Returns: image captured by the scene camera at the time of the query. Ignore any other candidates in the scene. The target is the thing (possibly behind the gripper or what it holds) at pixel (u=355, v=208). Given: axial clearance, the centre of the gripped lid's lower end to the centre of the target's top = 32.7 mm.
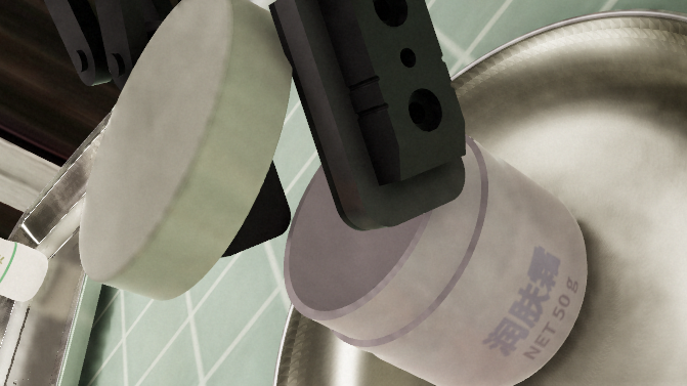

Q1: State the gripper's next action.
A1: Swing the gripped lid's rear end 6° up in the image, pivoting on its leading end. Move the gripped lid 0.41 cm up in the image. Then push it straight on.
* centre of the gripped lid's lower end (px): (206, 152)
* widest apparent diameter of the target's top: 235 px
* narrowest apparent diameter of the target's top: 123 px
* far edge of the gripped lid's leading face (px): (166, 128)
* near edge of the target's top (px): (417, 241)
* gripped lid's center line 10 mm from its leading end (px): (154, 130)
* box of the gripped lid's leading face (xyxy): [136, 12, 292, 301]
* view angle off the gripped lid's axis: 69°
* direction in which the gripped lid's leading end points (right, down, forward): [0.81, 0.35, 0.46]
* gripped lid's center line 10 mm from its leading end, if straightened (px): (156, 125)
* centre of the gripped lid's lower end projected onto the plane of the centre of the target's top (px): (348, 229)
